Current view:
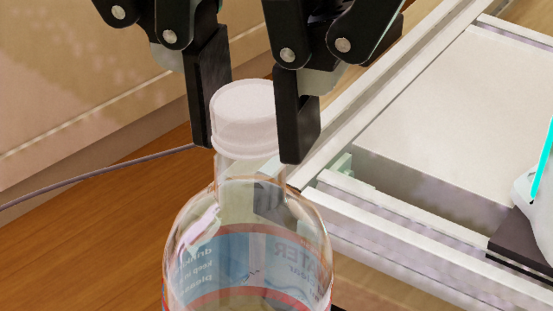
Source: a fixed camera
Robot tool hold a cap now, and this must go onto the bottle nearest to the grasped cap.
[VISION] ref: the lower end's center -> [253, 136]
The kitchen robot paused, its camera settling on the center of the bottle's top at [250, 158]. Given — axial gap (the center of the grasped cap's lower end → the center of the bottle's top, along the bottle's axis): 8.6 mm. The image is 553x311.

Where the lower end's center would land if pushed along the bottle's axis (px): [253, 156]
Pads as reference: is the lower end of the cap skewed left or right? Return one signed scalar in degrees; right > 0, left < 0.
+0.5
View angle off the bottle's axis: 51.2°
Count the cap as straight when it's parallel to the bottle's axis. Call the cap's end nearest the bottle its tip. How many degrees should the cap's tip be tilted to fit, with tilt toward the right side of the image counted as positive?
-6.1°
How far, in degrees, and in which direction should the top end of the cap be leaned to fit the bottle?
6.1° to the right
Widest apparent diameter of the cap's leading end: 85 px
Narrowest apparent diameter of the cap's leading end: 48 px
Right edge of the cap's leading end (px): [296, 133]
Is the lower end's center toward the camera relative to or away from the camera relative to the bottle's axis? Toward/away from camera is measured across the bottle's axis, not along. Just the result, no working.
Away
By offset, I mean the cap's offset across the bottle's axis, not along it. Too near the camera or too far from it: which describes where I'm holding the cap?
Too far from it.
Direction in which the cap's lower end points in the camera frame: [0.07, 0.81, 0.58]
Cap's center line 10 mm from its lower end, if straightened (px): [254, 112]
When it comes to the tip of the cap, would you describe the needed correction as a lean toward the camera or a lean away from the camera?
Away
